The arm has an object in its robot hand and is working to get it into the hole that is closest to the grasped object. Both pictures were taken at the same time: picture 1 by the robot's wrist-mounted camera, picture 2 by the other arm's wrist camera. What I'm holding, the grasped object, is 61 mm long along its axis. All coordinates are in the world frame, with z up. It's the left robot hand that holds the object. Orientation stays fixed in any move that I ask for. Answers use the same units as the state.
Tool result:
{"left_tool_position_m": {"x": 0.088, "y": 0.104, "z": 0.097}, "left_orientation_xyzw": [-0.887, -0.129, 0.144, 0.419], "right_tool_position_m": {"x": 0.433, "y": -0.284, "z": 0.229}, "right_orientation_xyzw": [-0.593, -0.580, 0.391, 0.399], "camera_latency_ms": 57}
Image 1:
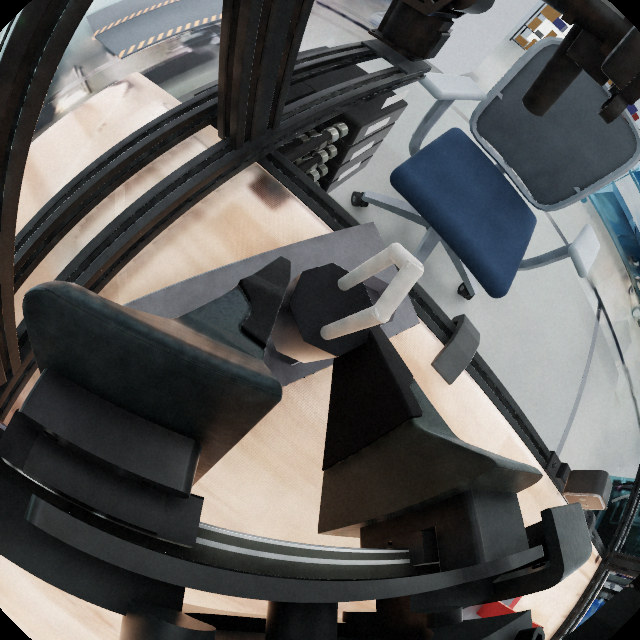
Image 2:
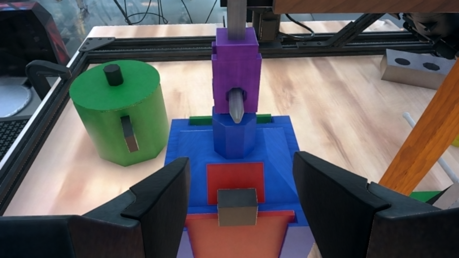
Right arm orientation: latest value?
[-0.593, -0.580, 0.391, 0.399]
